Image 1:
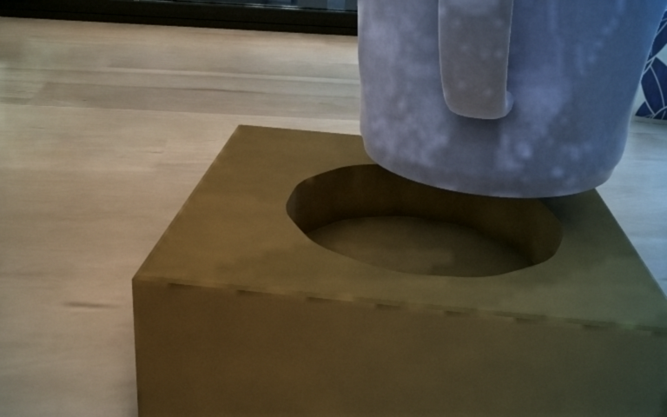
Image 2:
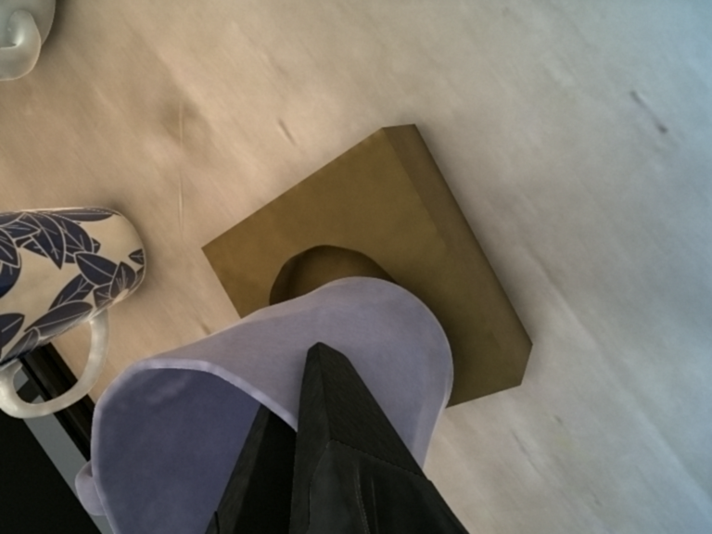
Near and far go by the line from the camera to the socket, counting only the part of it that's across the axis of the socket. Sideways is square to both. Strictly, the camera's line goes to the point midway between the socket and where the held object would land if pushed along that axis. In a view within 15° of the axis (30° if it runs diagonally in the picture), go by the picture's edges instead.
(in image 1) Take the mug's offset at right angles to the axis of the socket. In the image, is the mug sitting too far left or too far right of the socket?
Right
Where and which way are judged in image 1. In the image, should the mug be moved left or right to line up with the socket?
Left
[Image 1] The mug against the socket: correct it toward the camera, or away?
toward the camera
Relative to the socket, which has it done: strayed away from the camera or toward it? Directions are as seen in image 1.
away
